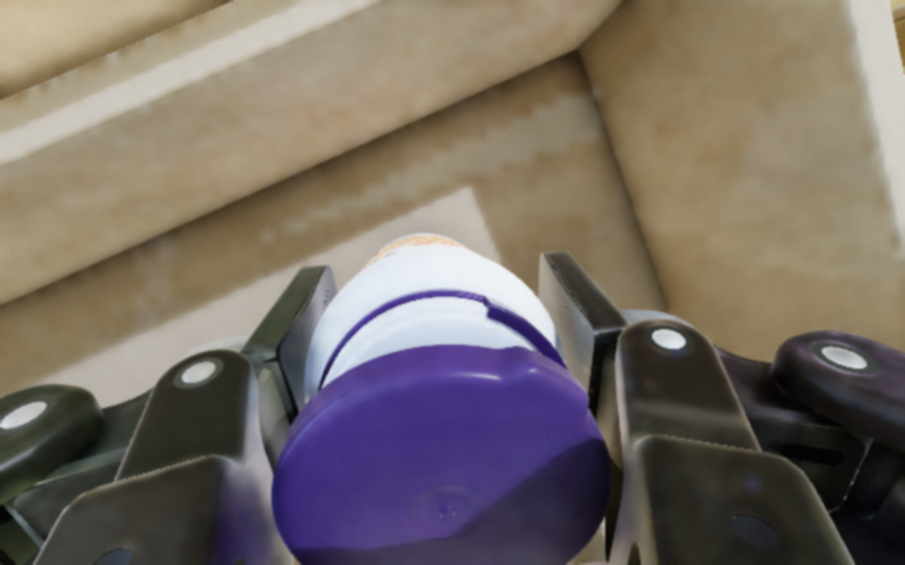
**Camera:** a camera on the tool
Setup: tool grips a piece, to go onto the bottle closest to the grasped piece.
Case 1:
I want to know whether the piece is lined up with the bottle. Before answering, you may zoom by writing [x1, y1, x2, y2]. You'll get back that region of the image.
[240, 65, 740, 565]
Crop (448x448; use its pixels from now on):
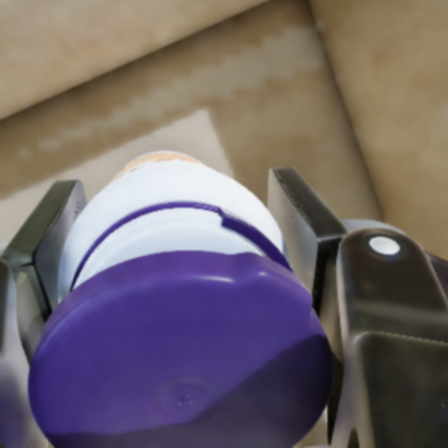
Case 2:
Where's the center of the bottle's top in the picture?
(185, 335)
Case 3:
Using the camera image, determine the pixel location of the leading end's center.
(186, 366)
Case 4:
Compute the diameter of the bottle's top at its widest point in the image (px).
222 px
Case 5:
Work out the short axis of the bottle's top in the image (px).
203 px
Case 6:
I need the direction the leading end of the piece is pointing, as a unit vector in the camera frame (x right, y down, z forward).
[-0.07, -0.41, 0.91]
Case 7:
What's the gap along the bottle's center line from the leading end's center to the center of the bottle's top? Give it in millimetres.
7.6 mm
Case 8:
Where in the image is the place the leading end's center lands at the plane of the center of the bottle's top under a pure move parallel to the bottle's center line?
(181, 336)
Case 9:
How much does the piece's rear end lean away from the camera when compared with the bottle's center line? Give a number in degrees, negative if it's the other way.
15
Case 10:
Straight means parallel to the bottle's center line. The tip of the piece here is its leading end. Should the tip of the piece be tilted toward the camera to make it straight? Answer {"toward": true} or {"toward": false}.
{"toward": false}
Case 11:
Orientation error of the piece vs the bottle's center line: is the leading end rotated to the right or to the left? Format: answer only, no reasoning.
right
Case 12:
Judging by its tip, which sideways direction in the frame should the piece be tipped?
Left
